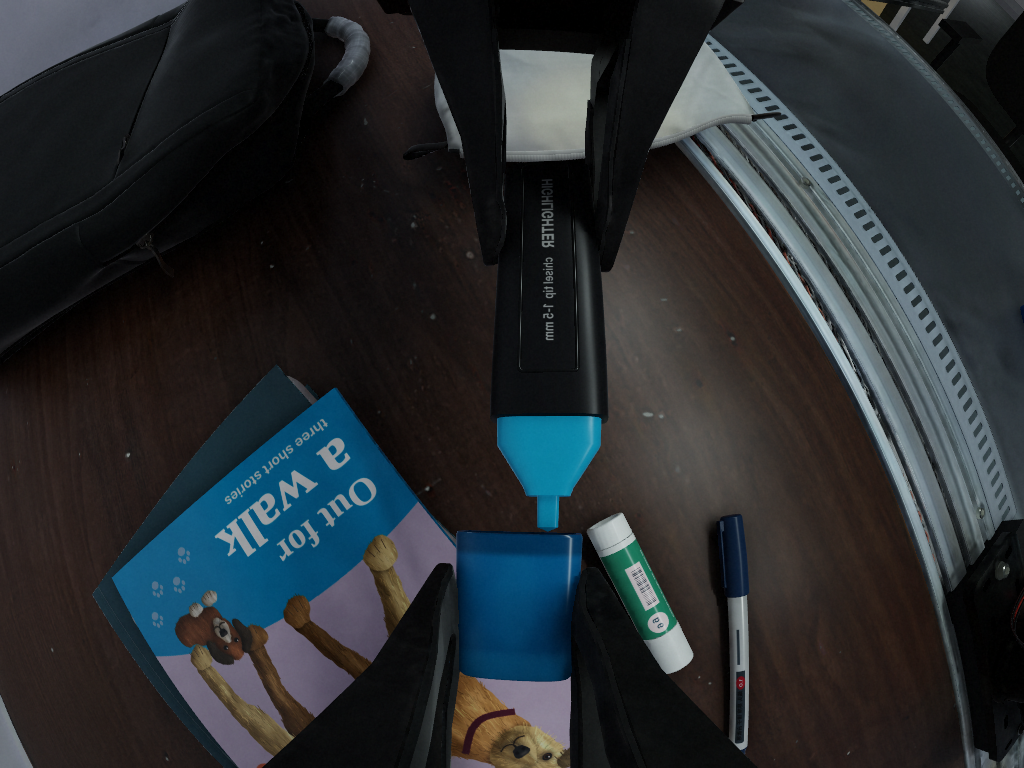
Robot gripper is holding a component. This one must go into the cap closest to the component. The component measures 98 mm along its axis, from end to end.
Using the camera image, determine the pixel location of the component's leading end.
(547, 531)
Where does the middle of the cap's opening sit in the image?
(519, 533)
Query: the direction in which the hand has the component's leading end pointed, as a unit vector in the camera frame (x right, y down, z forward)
[-0.03, 0.96, -0.28]
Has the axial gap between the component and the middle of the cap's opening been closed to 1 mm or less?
yes
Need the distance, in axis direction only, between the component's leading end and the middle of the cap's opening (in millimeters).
0.3 mm
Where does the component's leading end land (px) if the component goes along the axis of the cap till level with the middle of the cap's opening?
(547, 533)
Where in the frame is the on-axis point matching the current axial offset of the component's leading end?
(519, 531)
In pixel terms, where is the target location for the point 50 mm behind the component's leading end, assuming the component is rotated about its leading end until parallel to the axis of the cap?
(549, 321)
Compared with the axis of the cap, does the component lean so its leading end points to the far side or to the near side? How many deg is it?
near side, 1°
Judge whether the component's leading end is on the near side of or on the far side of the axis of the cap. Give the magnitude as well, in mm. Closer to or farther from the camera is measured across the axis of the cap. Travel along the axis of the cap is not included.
Hard to tell from this view: probably between 7.0 mm to the near side and 13.0 mm to the far side. I'd look again from closer, or from another side.
